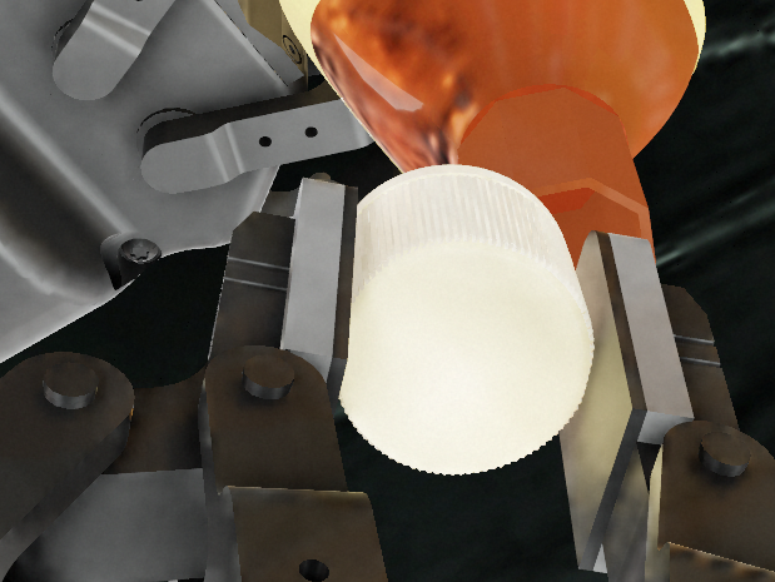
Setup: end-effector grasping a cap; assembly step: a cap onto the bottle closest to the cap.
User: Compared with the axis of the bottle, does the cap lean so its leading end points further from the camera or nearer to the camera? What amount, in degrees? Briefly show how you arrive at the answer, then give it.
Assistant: If it were straight, the cap would be seen about 40° from end-on
It's seen about 23° from end-on
Its tail end leans 40 - 23 = 17° nearer to the camera, so its leading end points further from the camera
Answer: 17 deg further

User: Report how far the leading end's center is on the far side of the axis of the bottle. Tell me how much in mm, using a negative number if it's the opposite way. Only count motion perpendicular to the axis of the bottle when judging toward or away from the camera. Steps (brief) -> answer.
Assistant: Leading end at [450, 277], bottle at [566, 254]
Gap along the axis ≈ 4.7 mm
Pushed straight on, it lands at [447, 254]
Its miss has a component of 24.8 px nearer to the camera
Scale that way ≈ 6.0 px/mm
Offset = 24.8 / 6.0 = 4.1 mm
Answer: -4.1
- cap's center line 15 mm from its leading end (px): [459, 326]
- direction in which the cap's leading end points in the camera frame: [-0.04, -0.27, 0.96]
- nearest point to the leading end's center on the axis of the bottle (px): [572, 277]
